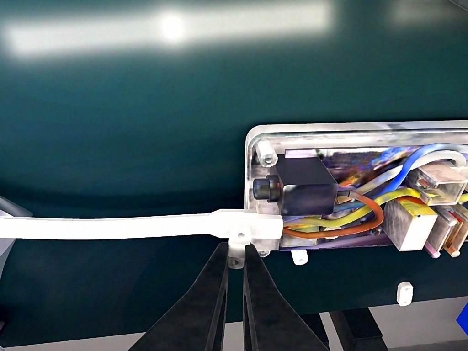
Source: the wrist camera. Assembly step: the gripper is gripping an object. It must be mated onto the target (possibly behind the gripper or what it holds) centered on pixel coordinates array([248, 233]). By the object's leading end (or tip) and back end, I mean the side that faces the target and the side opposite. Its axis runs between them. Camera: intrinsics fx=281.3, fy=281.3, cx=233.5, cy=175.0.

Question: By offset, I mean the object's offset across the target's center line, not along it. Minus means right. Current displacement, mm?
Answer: 4.5 mm
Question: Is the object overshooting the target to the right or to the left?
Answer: left
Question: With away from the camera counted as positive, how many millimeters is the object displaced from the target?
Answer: -2.5 mm
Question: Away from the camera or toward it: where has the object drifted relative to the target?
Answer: Toward it
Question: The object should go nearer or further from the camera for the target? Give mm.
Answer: Further, 2.5 mm.
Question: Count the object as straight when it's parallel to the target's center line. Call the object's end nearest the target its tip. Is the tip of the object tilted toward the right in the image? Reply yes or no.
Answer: yes
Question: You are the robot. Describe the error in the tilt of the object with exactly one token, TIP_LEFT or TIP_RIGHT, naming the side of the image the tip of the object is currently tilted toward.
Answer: TIP_RIGHT
